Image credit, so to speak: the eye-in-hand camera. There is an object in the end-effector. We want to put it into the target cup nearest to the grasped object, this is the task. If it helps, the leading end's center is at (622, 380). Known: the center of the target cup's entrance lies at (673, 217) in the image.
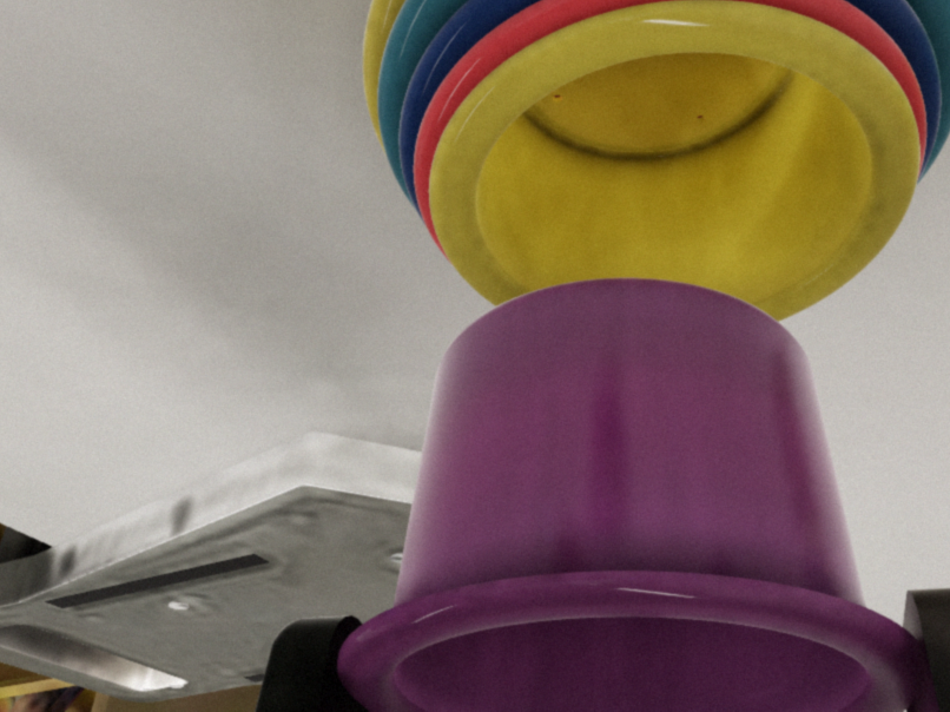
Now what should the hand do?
Swing the object's rear end 3 degrees right, pivoting on its leading end. Move the object 0.0090 m right and 0.0096 m towards the camera. Then push it straight in.
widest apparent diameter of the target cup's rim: 410 px
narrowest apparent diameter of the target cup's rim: 274 px
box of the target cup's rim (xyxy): [470, 55, 879, 333]
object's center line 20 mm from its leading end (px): (625, 526)
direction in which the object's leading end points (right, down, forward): [0.02, -0.76, 0.65]
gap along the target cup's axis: 0.0188 m
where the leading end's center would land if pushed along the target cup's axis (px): (613, 268)
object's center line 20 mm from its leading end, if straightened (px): (634, 527)
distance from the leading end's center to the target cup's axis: 0.0131 m
